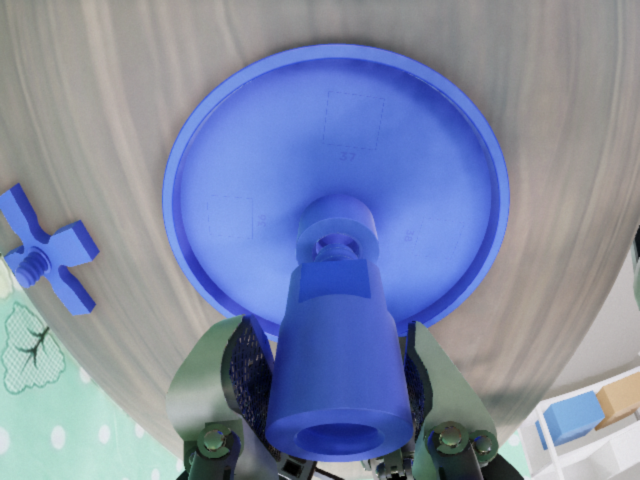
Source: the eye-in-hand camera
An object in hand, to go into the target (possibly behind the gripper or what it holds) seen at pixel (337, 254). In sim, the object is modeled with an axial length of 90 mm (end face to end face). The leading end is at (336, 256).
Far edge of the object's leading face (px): (336, 271)
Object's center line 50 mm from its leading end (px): (338, 337)
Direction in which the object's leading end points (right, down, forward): [0.02, -0.55, 0.84]
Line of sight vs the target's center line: 37 degrees
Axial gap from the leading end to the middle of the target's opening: 9 mm
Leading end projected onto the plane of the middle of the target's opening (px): (335, 246)
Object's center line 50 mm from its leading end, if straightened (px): (337, 338)

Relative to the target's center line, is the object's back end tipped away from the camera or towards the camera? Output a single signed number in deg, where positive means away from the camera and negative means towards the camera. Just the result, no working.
-1

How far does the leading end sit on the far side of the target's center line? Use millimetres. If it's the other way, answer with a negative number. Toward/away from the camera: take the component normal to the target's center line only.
-5

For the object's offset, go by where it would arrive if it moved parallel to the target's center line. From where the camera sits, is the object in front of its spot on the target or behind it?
in front
